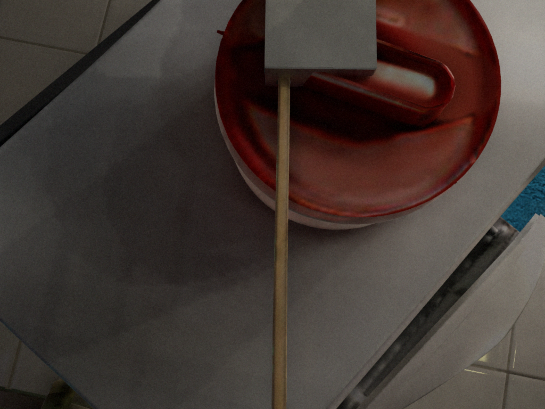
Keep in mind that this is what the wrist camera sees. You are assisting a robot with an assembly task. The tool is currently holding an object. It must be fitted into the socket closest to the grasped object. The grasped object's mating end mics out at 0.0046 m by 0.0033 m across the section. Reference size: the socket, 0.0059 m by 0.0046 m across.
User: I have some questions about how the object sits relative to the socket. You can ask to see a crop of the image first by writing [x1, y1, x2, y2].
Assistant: [200, 30, 320, 150]
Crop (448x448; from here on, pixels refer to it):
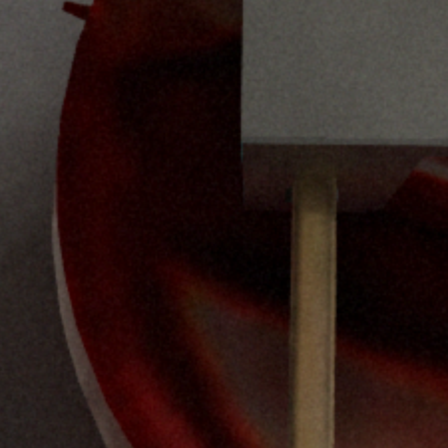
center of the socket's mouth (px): (311, 194)
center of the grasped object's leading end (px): (314, 182)
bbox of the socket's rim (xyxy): [284, 186, 338, 203]
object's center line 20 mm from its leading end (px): (312, 353)
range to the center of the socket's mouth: 20.3 cm
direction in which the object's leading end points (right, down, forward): [0.02, -0.96, 0.26]
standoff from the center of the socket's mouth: 0.0012 m
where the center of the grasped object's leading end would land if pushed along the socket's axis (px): (314, 172)
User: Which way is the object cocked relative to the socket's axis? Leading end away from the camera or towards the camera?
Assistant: away
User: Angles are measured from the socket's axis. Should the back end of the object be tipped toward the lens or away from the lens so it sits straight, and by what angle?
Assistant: Away from the lens, 8°
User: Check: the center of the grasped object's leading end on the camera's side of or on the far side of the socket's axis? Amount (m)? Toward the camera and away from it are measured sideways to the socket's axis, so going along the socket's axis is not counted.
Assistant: 0.0063 m to the camera's side
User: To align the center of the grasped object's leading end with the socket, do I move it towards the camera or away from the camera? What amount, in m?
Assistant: 0.0063 m away
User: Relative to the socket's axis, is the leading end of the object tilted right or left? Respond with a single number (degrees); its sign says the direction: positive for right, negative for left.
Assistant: 0
